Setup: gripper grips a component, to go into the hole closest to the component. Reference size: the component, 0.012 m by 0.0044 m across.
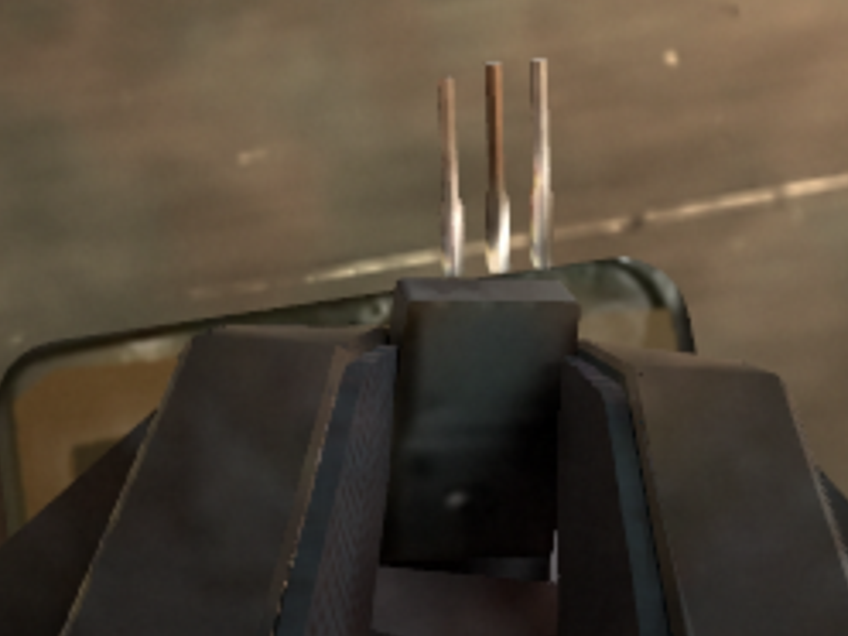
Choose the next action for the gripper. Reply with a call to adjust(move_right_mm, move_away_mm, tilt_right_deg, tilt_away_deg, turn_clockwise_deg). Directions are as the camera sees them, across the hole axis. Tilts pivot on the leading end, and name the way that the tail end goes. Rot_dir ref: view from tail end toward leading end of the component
adjust(-0.2, -0.2, 0, 0, 15)

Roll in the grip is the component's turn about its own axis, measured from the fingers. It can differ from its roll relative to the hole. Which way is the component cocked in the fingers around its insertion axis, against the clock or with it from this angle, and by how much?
Against the clock, 13.4°

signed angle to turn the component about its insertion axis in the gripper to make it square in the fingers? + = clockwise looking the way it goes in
+13.4°

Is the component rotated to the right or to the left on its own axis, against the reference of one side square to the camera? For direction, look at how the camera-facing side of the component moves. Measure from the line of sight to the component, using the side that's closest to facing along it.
right
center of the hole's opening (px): (452, 554)
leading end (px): (456, 543)
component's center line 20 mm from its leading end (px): (480, 244)
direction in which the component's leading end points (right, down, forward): [-0.07, 0.98, 0.20]
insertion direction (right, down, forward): [-0.06, 0.98, 0.20]

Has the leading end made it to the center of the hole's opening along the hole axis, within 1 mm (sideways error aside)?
yes
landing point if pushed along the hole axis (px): (455, 553)
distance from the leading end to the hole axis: 0 mm
